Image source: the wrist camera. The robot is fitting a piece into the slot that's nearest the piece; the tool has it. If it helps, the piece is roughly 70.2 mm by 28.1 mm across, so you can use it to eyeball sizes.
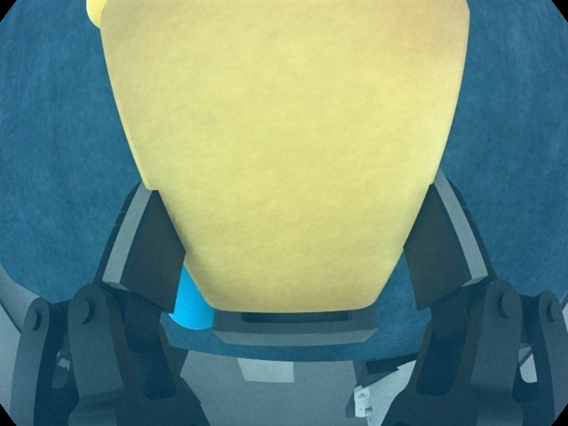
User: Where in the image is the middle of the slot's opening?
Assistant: (296, 301)
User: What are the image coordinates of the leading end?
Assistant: (291, 286)
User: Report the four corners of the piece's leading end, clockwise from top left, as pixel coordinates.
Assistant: (227, 261), (354, 260), (365, 309), (217, 311)
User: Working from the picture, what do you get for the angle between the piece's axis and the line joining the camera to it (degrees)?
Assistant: 30
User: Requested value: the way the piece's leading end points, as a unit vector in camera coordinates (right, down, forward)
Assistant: [0.03, 0.75, 0.66]
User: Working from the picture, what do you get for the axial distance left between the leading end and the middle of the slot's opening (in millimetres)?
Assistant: 49.3
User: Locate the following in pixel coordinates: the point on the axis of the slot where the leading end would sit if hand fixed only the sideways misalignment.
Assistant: (296, 262)
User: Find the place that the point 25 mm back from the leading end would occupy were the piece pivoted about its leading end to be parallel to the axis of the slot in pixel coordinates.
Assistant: (289, 255)
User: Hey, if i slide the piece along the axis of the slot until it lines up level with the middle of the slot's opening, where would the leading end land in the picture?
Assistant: (292, 320)
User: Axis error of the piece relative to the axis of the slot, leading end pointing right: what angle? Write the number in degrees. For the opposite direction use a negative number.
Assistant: -1
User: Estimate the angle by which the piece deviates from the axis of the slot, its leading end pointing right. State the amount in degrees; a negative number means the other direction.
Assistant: -1
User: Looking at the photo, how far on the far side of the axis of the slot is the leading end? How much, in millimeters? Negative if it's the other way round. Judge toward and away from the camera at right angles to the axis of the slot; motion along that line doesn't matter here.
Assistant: -12.7
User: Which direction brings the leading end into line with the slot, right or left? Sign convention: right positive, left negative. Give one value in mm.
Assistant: 2.7
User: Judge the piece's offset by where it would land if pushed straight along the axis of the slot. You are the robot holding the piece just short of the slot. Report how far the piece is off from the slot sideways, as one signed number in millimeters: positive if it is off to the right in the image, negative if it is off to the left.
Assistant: -2.7 mm
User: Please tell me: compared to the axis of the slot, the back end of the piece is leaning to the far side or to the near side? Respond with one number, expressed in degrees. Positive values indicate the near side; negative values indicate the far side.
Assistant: -4
